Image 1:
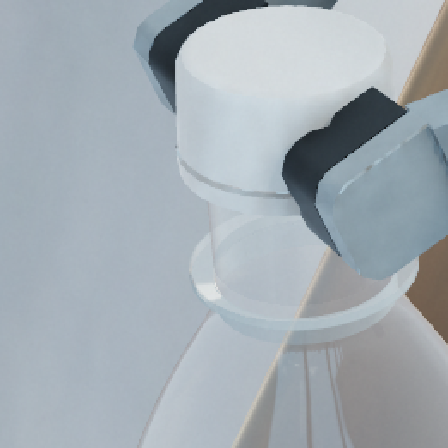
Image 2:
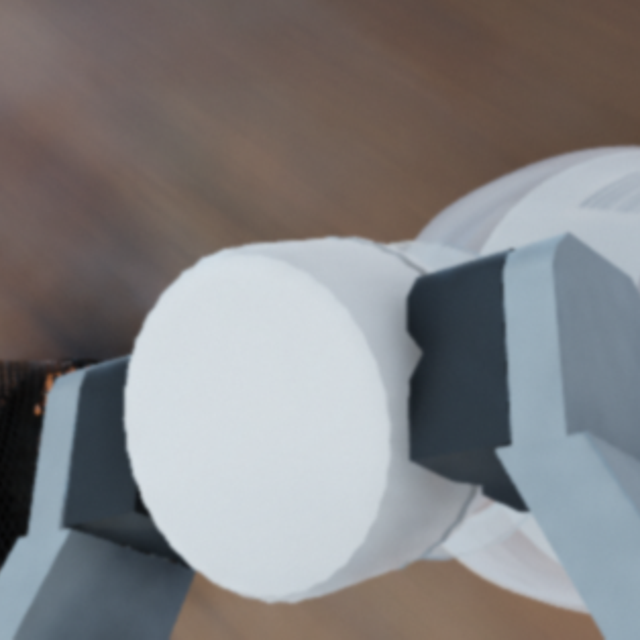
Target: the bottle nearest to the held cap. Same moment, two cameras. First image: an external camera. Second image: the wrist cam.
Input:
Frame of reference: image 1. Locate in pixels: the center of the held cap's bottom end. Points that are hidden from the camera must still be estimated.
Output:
(287,163)
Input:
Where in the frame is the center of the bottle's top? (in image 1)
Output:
(303,256)
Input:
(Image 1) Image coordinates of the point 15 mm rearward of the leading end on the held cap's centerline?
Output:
(284,70)
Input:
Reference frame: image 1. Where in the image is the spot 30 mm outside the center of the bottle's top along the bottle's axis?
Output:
(288,74)
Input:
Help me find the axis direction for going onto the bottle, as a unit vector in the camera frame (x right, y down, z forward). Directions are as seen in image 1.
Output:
[0.07, 0.85, 0.52]
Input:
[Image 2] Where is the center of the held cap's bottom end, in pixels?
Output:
(358,398)
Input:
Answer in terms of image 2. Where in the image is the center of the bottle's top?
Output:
(415,396)
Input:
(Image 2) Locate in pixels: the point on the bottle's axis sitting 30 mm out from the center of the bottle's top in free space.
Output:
(238,415)
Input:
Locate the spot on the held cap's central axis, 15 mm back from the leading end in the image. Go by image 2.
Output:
(268,417)
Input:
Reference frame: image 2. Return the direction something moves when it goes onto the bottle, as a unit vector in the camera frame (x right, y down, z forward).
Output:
[0.61, 0.14, 0.78]
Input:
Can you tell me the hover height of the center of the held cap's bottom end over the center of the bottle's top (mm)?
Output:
14 mm
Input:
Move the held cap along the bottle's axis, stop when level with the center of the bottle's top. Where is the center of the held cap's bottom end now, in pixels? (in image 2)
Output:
(434,391)
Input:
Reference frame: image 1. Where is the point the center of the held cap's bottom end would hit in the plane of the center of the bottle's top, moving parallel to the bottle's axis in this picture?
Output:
(294,249)
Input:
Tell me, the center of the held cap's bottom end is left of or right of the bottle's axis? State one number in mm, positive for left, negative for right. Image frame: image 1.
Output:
+1
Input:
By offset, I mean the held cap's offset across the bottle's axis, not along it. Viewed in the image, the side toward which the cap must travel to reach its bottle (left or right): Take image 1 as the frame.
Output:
Right
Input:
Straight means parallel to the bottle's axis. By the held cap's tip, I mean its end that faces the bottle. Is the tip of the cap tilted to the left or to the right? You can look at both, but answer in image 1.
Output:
The tip is tilted to the left.
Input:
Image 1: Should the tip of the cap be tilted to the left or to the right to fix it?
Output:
The tip should be tilted to the right.
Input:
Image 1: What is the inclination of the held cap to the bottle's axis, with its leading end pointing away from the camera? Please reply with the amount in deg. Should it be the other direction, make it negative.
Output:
-2
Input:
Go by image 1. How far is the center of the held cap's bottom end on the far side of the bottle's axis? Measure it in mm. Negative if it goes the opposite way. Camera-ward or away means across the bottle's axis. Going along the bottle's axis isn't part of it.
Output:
+2
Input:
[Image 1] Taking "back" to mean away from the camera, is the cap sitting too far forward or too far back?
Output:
too far back
